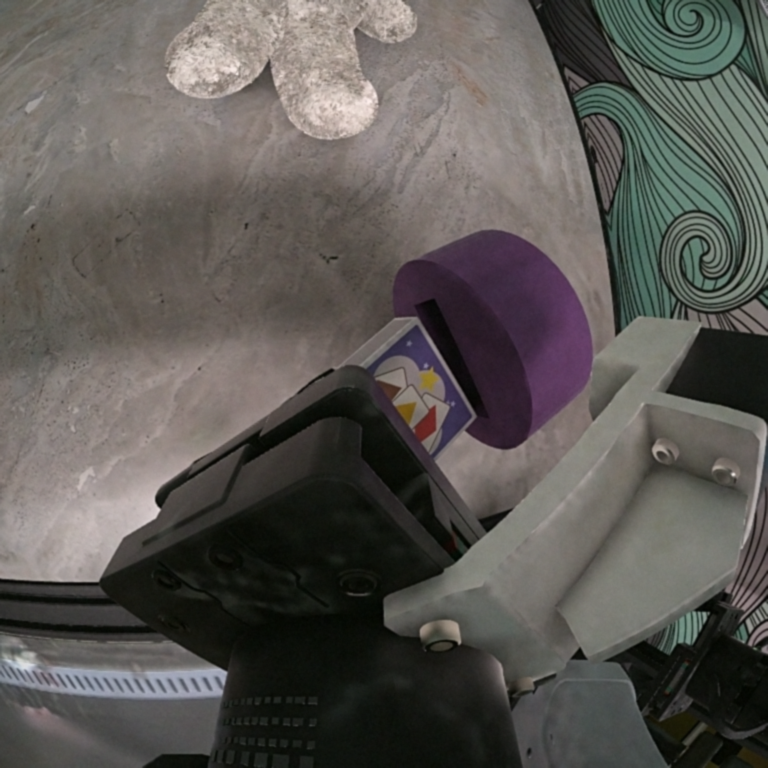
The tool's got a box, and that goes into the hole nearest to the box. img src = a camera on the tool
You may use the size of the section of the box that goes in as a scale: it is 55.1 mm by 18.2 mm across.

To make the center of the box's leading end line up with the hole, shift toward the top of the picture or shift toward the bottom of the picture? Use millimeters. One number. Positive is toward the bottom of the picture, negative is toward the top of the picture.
0.6
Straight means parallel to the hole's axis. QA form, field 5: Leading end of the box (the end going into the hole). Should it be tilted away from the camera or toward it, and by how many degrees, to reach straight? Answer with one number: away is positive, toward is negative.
-2°
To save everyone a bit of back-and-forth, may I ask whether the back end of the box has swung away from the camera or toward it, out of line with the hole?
Toward
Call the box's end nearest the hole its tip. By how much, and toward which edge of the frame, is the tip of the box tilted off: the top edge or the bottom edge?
11° toward the top edge
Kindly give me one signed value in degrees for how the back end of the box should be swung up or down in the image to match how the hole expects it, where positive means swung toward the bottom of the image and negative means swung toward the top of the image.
-11°
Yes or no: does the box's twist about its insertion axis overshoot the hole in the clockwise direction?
Yes
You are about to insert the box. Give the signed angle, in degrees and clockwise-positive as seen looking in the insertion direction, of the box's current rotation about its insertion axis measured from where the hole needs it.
+9°
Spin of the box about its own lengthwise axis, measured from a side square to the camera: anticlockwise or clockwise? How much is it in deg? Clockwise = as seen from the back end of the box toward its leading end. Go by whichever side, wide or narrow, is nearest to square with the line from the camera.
28 deg clockwise
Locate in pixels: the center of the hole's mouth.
[452, 360]
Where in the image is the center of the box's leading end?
[438, 367]
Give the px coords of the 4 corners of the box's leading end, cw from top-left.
[395, 316], [418, 315], [478, 416], [454, 409]
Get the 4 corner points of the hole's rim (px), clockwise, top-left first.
[413, 305], [434, 298], [490, 418], [465, 413]
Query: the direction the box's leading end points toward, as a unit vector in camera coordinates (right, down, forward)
[0.71, -0.65, 0.29]
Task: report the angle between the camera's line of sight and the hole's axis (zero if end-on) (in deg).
64
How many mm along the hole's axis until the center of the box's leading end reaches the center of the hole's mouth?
7.3 mm
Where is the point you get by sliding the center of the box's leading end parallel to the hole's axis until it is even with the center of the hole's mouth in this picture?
[451, 359]
